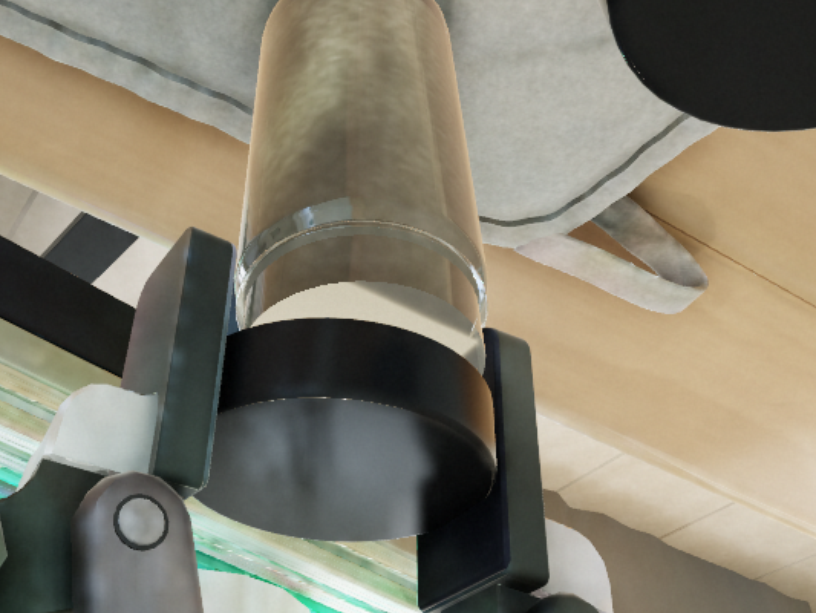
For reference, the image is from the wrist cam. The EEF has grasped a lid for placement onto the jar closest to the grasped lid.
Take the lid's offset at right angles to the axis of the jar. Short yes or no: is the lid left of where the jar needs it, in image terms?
Yes
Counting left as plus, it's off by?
4 mm
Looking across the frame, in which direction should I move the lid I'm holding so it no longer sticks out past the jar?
To the right.
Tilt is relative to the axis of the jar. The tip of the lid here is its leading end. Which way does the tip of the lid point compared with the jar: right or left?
Right
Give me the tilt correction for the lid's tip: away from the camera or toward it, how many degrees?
Away from the camera, 6°
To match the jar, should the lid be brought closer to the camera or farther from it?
Farther
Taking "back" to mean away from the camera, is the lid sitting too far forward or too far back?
too far forward
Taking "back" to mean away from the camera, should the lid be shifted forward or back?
back
